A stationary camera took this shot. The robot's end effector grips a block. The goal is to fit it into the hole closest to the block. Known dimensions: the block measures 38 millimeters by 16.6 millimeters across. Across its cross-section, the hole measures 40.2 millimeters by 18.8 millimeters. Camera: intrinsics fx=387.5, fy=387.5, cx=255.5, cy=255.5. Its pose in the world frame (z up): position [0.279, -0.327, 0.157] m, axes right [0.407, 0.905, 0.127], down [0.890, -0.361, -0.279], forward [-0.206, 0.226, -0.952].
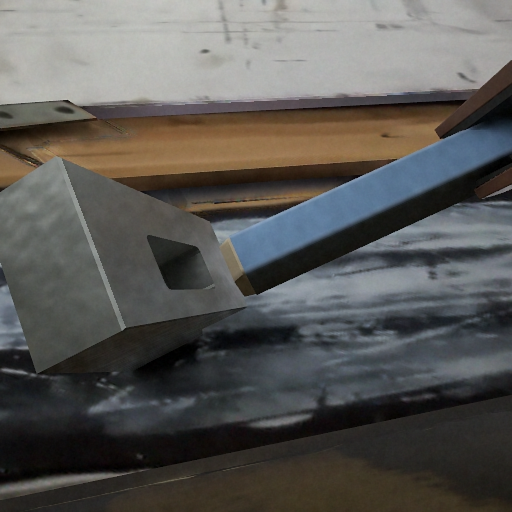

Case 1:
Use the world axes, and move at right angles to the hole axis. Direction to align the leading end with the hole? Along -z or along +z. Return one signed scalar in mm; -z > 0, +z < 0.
-21.9
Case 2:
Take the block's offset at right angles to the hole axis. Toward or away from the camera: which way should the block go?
Toward the camera
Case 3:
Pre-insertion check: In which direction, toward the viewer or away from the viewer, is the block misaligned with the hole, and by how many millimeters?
Away from the viewer, 22.3 mm
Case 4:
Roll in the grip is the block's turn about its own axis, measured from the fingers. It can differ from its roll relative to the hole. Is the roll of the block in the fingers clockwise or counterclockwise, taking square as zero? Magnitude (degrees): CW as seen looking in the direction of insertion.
clockwise, 6.3°
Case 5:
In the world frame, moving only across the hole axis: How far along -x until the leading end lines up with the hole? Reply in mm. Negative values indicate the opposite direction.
+5.4
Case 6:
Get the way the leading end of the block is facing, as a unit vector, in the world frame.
[0.00, -0.98, -0.20]
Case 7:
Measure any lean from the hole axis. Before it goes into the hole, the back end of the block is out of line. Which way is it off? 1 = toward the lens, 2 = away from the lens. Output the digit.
2
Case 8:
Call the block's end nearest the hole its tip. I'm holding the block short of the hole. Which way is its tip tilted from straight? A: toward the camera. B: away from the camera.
A
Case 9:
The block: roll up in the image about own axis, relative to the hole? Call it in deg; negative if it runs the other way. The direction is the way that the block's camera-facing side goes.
+8.2
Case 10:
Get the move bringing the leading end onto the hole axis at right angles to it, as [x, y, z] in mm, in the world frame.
[-5.4, -10.3, 21.9]
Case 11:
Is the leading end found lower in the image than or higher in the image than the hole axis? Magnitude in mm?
lower, 10.9 mm
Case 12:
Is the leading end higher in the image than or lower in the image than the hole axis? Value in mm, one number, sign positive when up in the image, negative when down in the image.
-10.9
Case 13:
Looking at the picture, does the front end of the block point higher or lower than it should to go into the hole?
higher
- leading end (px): x=232, y=273
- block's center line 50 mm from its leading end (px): x=344, y=222
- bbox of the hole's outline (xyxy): [144, 233, 216, 289]
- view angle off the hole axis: 68.6°
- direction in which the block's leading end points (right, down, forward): [-0.91, 0.41, -0.03]
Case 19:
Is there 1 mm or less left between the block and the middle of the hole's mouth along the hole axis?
no
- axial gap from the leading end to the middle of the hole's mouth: 7.5 mm
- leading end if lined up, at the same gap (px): x=203, y=255
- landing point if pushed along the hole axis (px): x=216, y=281
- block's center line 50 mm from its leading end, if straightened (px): x=346, y=215
